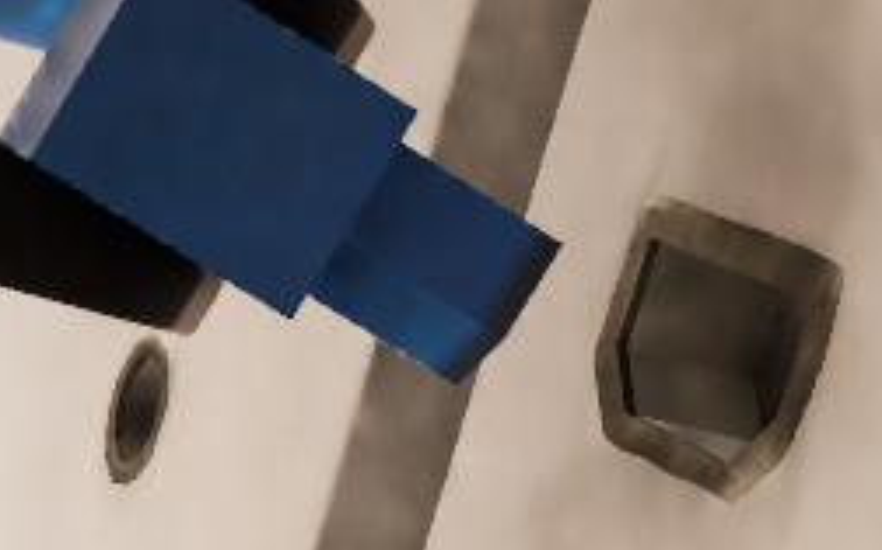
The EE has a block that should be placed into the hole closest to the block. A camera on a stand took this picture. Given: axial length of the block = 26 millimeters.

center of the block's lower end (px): (477, 301)
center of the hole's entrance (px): (701, 353)
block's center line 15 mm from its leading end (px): (241, 154)
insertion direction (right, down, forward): [0.90, 0.16, 0.39]
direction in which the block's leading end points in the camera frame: [0.84, 0.48, 0.23]
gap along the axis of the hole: 14.5 mm
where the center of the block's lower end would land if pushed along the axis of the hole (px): (704, 356)
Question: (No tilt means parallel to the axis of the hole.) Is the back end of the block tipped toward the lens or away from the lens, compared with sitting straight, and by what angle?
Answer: Away from the lens, 12°
